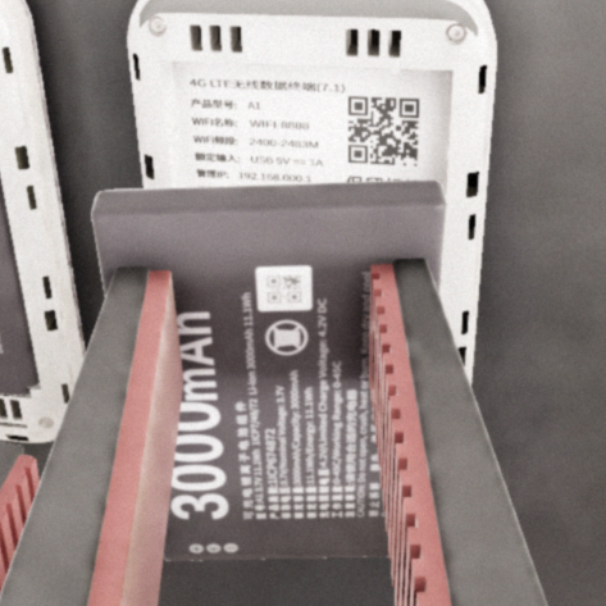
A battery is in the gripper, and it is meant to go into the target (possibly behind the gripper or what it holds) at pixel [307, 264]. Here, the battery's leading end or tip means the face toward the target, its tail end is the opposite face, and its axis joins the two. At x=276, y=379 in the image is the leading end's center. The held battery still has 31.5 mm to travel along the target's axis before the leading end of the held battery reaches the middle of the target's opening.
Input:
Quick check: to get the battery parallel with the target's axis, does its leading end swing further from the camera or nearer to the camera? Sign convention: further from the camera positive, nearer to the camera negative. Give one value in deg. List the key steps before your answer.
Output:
Leading end at x=276, y=379
10 mm back along its center line: x=277, y=425
If it were straight, that would be at x=264, y=419
The difference has a component of 2.6 px further from the camera
At about 4.9 px/mm, that's 2.6 / 4.9 = 0.5 mm
Its tail end leans asin(0.5 / 10) = 3° that way, so its leading end points nearer to the camera
=> 3

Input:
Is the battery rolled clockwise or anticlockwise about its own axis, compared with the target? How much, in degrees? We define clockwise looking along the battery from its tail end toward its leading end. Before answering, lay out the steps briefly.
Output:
Across its leading end, its midline runs from x=127, y=383 to x=427, y=376
Matched to the target, that would run from x=127, y=385 to x=427, y=374
So it's rolled about 1° clockwise
=> 1 degree clockwise

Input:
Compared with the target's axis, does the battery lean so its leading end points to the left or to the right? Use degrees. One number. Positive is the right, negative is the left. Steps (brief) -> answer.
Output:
Leading end at x=276, y=379
10 mm back along its center line: x=277, y=425
If it were straight, that would be at x=264, y=419
The difference has a component of 13.7 px to the right
At about 6.5 px/mm, that's 13.7 / 6.5 = 2.1 mm
Its tail end leans asin(2.1 / 10) = 12° that way, so its leading end points to the left
=> -12

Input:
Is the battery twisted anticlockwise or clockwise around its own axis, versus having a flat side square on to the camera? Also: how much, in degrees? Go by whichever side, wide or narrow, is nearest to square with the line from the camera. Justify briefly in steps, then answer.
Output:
Across its leading end, its midline runs from x=127, y=383 to x=427, y=376
Square to the camera, that would run from x=126, y=381 to x=427, y=378
So it's rolled about 1° anticlockwise
=> 1 degree anticlockwise

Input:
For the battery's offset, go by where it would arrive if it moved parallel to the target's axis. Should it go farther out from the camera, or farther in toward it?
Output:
Farther in toward the camera, 2.7 mm.

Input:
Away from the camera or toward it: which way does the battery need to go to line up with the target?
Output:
toward

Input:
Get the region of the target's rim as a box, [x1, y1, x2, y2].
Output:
[157, 57, 456, 440]

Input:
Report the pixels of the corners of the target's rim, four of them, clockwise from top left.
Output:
x=157, y=57, x=456, y=67, x=434, y=440, x=192, y=416

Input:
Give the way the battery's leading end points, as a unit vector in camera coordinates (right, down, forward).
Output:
[0.01, -0.61, 0.80]

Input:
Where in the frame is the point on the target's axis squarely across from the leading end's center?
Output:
x=275, y=365

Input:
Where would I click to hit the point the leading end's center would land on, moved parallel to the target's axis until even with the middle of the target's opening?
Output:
x=308, y=277
